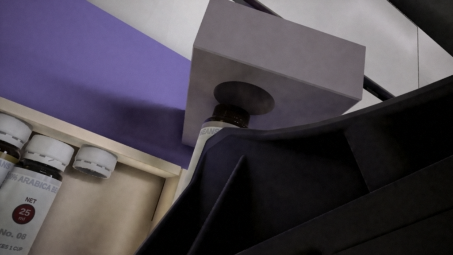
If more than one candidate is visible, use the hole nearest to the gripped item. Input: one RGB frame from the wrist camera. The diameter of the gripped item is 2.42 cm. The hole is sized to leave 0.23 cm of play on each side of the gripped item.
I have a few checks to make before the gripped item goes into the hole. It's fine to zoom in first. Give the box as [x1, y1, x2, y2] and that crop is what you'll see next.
[160, 20, 300, 160]
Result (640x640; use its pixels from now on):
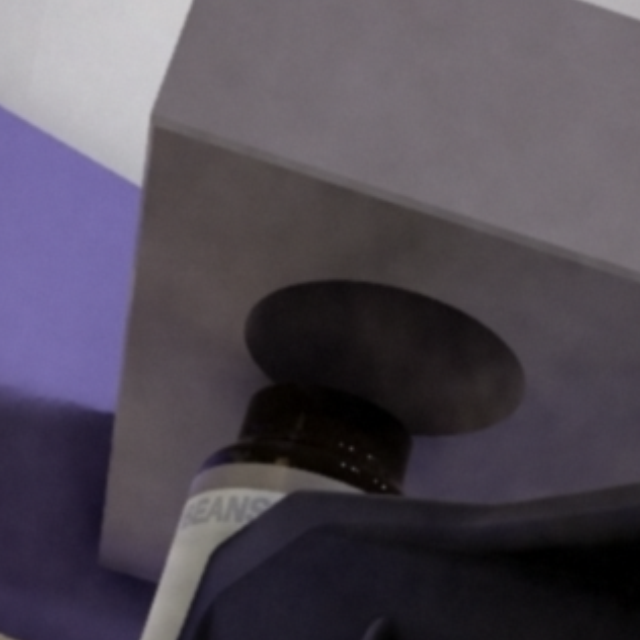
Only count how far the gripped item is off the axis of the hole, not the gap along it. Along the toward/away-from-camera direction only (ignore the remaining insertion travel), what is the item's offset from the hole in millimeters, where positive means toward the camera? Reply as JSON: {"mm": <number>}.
{"mm": -11.0}
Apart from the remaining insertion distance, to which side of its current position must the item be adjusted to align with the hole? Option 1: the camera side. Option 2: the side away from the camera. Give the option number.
1
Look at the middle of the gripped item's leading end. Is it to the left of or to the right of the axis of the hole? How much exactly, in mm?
left, 3.6 mm
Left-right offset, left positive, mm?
3.6 mm
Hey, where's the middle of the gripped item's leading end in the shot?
[329, 428]
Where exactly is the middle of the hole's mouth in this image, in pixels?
[382, 364]
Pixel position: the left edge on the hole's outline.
[244, 327]
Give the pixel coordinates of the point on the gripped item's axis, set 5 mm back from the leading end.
[318, 469]
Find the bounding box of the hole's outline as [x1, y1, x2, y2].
[244, 280, 525, 436]
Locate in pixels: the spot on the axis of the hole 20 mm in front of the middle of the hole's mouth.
[335, 544]
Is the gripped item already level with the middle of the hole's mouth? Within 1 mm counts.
no
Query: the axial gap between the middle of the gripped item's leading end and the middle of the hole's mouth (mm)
2.9 mm
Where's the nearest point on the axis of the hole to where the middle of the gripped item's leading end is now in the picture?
[376, 389]
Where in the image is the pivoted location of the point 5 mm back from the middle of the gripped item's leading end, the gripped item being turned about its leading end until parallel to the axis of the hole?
[318, 469]
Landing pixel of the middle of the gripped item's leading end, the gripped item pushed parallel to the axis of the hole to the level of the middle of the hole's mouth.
[336, 404]
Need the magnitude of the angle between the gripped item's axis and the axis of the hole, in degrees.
1 deg
